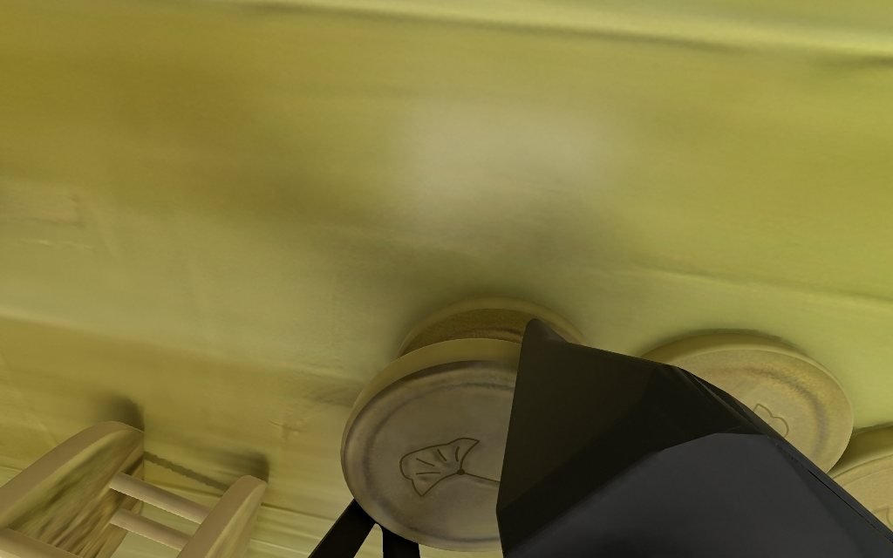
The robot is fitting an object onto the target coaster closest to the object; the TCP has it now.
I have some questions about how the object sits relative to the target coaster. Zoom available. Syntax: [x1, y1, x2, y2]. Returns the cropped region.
[250, 30, 730, 510]
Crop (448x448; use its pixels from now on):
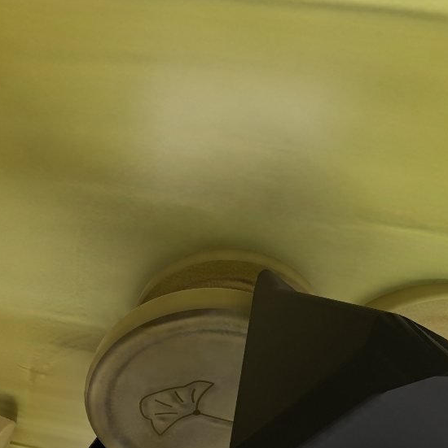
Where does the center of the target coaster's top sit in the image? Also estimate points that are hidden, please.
(227, 345)
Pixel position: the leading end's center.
(208, 386)
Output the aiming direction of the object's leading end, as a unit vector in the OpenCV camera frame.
[0.01, -0.37, 0.93]
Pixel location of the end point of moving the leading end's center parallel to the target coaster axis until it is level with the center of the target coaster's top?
(210, 344)
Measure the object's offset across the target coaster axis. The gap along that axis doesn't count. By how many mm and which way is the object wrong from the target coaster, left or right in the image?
6.6 mm left
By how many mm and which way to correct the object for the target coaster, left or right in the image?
6.6 mm right
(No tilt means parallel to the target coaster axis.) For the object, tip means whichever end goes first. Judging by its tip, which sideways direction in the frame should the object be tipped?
Right
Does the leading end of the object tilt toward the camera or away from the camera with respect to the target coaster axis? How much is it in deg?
0°
